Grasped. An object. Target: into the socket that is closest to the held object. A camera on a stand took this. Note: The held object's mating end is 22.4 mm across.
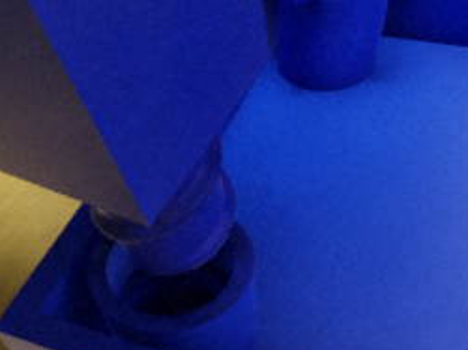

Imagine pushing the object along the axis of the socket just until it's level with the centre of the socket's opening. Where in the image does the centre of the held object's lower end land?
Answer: x=182, y=253
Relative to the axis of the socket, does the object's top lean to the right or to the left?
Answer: left
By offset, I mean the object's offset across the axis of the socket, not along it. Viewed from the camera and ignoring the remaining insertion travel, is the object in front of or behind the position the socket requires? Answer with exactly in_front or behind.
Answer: behind
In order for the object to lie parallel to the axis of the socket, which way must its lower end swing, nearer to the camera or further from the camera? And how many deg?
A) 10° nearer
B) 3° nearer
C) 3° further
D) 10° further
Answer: B
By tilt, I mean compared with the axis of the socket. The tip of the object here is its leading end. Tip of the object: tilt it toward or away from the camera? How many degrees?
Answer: Toward, 3°
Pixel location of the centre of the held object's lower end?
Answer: x=177, y=230
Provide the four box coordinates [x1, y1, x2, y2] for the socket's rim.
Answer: [106, 214, 234, 316]
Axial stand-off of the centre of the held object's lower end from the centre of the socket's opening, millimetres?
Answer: 6.1 mm
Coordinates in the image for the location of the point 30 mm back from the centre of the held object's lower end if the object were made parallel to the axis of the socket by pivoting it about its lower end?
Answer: x=144, y=63
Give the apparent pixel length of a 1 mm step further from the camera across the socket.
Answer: 4.1
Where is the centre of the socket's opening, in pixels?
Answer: x=170, y=262
